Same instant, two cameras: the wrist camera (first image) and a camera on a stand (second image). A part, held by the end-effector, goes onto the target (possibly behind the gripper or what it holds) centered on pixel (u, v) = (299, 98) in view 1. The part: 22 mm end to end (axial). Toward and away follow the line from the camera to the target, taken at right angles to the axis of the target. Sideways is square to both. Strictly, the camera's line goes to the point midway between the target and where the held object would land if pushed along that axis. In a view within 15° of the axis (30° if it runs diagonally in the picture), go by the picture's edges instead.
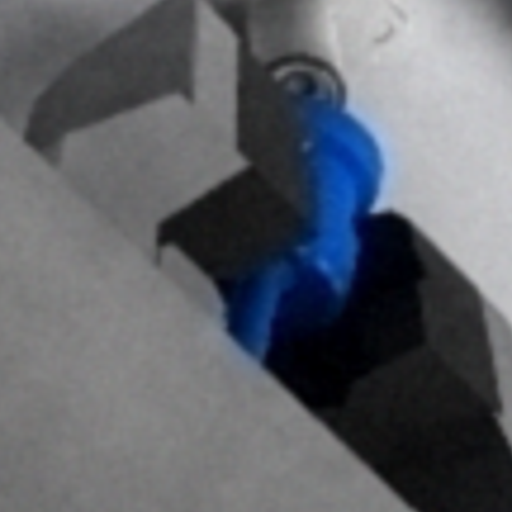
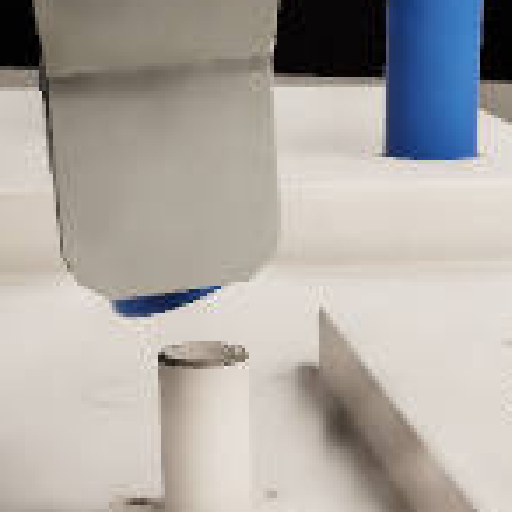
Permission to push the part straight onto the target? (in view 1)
Not yet. Tilt the part's back end 17° to the right and 14° nearer to the camera, pivoting on its leading end. Shift the part 1 mm nearer to the camera. Then slide it straight on.
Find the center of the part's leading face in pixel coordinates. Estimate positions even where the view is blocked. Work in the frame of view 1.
[299, 150]
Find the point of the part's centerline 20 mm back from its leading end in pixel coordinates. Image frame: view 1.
[243, 340]
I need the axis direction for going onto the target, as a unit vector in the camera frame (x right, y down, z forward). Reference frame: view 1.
[0.05, -0.39, 0.92]
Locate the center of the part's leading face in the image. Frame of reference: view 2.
[189, 282]
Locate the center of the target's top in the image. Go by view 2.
[202, 351]
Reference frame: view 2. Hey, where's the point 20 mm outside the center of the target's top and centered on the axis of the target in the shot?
[201, 125]
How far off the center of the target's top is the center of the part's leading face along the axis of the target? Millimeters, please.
6 mm
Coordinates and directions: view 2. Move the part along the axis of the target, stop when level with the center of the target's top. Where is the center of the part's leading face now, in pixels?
[190, 354]
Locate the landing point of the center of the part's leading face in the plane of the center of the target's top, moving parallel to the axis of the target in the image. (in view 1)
[295, 113]
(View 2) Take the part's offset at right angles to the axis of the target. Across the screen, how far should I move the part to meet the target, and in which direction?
1 mm to the right
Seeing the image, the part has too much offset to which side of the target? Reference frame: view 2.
The left
